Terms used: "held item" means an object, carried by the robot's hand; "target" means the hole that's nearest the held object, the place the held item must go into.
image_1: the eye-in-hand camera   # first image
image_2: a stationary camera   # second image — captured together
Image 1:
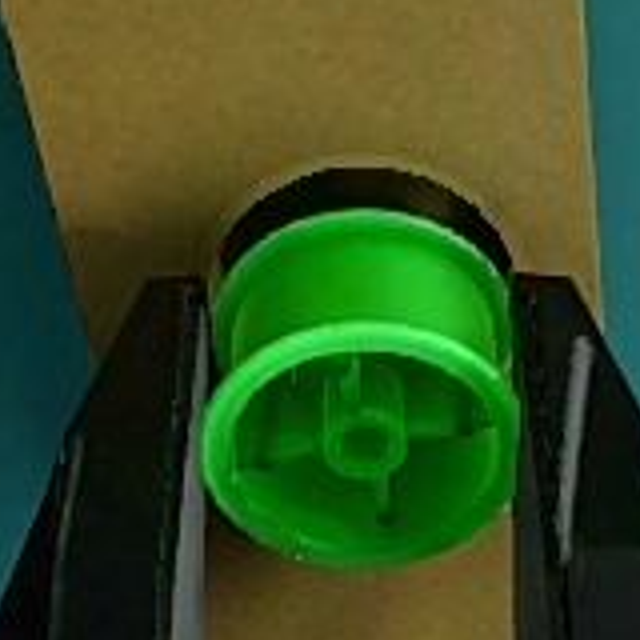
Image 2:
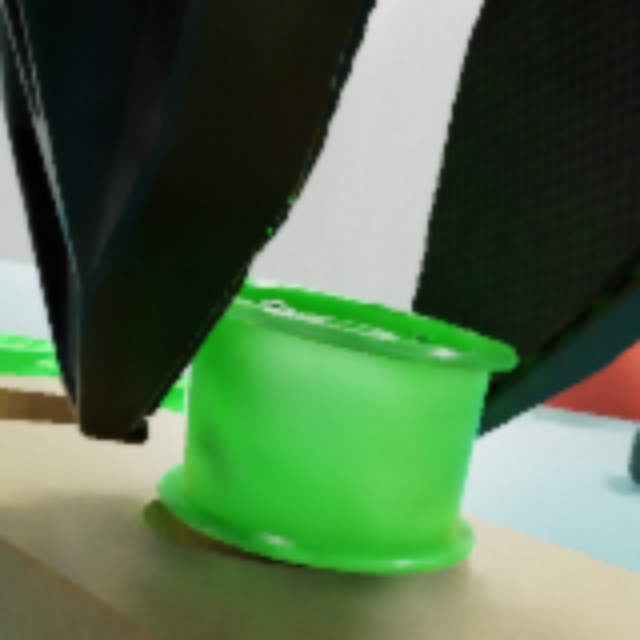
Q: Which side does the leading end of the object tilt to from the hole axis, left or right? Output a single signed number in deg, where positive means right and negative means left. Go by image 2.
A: -3

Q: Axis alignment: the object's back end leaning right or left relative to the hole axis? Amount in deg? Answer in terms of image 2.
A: Right, 3°

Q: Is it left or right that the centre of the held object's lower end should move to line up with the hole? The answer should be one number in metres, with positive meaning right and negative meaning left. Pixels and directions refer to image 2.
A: -0.0010

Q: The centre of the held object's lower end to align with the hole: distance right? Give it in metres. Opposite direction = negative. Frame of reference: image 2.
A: -0.0010

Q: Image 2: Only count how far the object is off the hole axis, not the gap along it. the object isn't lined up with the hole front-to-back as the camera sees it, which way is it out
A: forward, toward the camera

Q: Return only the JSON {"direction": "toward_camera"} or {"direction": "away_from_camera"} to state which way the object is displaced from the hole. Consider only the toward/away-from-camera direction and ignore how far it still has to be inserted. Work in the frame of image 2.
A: {"direction": "toward_camera"}

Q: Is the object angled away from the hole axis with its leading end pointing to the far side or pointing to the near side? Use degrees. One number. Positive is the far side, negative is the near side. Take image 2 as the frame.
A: 4

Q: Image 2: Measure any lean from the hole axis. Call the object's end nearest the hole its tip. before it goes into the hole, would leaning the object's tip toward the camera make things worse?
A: no
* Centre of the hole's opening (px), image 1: (364, 305)
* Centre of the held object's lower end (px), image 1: (364, 331)
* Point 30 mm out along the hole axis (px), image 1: (359, 525)
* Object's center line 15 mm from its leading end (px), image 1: (364, 447)
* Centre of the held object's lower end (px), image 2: (321, 515)
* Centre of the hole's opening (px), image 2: (309, 525)
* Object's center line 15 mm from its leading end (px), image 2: (348, 326)
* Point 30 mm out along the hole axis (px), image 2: (338, 119)
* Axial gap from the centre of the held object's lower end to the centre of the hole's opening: 0.0014 m
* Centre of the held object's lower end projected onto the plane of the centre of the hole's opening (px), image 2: (320, 531)
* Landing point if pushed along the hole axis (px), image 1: (364, 323)

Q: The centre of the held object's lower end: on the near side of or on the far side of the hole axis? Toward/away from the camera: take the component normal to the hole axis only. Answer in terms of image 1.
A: Far side
